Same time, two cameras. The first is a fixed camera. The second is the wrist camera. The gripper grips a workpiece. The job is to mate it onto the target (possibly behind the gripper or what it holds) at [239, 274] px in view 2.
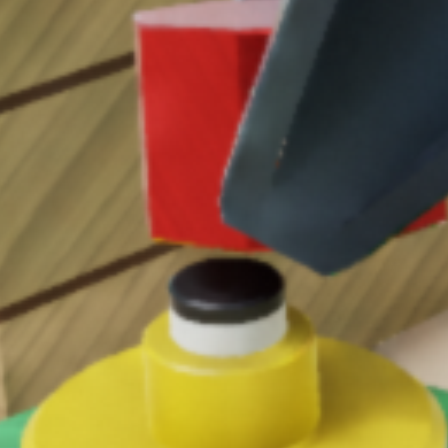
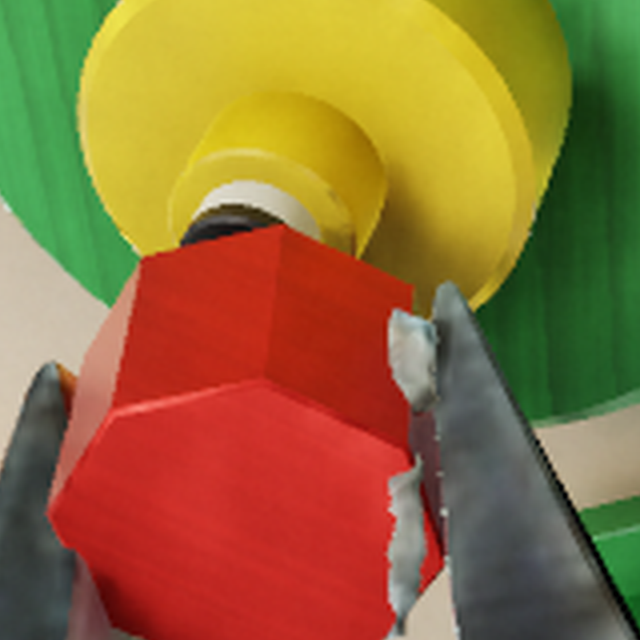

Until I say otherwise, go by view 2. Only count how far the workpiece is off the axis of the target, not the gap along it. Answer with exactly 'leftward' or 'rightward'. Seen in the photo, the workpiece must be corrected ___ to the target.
leftward
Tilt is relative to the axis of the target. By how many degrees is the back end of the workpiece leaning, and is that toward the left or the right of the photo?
11.4°, toward the right.
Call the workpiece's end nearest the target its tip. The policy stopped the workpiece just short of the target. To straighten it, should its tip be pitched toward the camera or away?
Its tip should be pitched toward the camera.
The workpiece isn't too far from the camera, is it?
Yes, it is.
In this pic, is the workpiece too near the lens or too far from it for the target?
Too far
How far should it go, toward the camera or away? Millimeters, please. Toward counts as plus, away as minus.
+3 mm
